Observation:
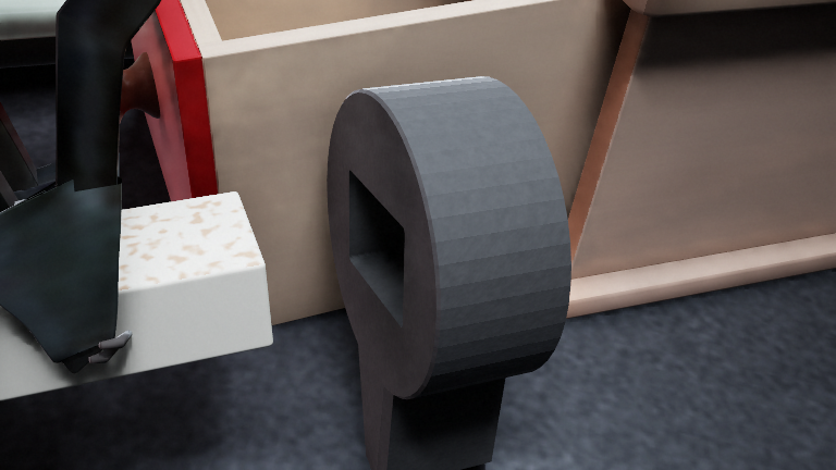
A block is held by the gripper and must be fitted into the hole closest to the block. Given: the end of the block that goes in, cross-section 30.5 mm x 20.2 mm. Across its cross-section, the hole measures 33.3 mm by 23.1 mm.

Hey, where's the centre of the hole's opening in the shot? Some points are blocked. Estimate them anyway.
(374, 245)

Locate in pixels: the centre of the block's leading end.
(255, 265)

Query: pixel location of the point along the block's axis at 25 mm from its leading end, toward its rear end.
(132, 288)

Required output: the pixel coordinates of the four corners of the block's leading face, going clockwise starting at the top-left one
(237, 189), (265, 263), (274, 347), (246, 267)

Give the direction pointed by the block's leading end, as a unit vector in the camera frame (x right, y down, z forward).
[0.95, -0.17, 0.27]

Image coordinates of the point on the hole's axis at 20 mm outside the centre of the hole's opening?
(285, 260)

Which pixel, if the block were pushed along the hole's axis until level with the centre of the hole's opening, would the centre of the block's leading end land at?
(374, 246)

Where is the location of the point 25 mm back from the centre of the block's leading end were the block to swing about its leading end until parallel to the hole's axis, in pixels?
(132, 285)

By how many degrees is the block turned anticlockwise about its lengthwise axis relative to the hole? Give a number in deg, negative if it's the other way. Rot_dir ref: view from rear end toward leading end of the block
-5

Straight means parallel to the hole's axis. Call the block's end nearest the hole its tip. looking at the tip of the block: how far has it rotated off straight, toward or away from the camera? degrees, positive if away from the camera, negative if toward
-5°

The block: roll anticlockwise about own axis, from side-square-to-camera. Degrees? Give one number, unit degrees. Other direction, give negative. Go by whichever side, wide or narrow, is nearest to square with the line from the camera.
-33

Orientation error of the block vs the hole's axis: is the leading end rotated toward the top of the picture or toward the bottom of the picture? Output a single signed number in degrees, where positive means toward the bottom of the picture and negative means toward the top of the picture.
-1

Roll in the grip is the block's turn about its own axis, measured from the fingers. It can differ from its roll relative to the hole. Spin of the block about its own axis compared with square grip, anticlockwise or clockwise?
Clockwise
